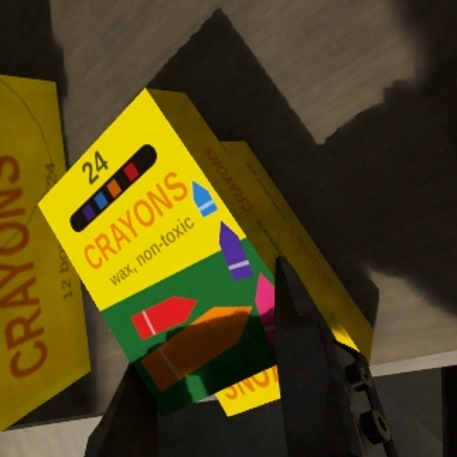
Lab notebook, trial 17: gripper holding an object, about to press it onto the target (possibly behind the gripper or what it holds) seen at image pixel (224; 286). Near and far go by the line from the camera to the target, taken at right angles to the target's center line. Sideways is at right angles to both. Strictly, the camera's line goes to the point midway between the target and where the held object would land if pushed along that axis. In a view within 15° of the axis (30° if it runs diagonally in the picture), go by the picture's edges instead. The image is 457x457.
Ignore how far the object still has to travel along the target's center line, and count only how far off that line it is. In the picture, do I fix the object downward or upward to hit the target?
Fix it downward in the picture.
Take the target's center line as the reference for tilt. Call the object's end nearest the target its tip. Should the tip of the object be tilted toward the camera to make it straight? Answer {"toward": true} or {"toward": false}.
{"toward": true}
